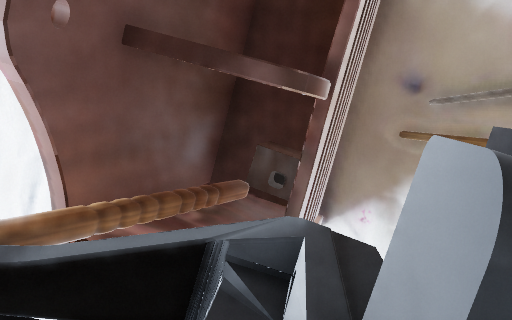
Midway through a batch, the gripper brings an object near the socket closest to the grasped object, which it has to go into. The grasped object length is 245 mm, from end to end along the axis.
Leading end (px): (241, 188)
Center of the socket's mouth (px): (276, 179)
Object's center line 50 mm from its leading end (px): (181, 201)
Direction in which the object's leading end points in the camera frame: [0.38, -0.03, 0.93]

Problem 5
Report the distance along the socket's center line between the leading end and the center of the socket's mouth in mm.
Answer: Unclear from nearly end-on: about 24 to 50 mm. A side view would settle it.
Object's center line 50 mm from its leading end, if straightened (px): (201, 210)
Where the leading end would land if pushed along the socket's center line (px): (259, 179)
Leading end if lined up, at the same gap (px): (261, 189)

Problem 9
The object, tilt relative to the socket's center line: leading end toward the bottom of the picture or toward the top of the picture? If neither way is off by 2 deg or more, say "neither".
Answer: Down

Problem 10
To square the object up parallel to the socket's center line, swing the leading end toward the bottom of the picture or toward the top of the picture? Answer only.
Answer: Up
